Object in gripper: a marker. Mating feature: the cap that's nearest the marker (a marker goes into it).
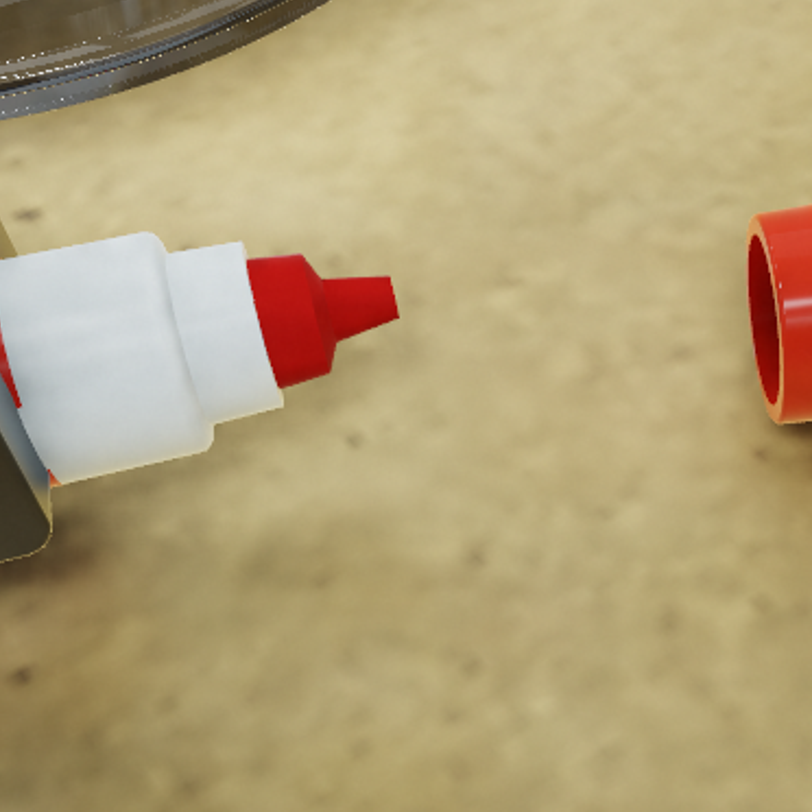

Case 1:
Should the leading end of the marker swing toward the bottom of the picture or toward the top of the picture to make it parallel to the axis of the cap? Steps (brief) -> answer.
Leading end at (394, 296)
20 mm back along its center line: (129, 353)
If it were straight, that would be at (128, 331)
The difference has a component of 22.1 px toward the bottom of the picture
At about 13.83 px/mm, that's 22.1 / 13.83 = 1.6 mm
Its back end leans asin(1.6 / 20) = 5° that way, so its leading end points toward the top of the picture
Answer: Down
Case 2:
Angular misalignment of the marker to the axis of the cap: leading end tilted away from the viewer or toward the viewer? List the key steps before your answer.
If it were straight, the marker would be seen about 93° from end-on
It's seen about 88° from end-on
Its back end leans 93 - 88 = 5° toward the viewer, so its leading end points away from the viewer
Answer: Away
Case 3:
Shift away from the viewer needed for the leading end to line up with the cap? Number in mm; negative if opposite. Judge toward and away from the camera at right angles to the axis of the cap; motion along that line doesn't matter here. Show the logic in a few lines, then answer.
Leading end at (394, 296), cap at (763, 320)
Gap along the axis ≈ 28.2 mm
Pushed straight in, it lands at (763, 248)
Its miss has a component of 7.7 px toward the viewer
Scale that way ≈ 2.02 px/mm
Offset = 7.7 / 2.02 = 3.8 mm
Answer: +3.8
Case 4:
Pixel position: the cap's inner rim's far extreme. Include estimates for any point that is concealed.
(751, 320)
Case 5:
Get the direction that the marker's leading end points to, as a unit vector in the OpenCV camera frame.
[0.97, -0.23, 0.11]
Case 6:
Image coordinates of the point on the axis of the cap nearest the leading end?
(408, 367)
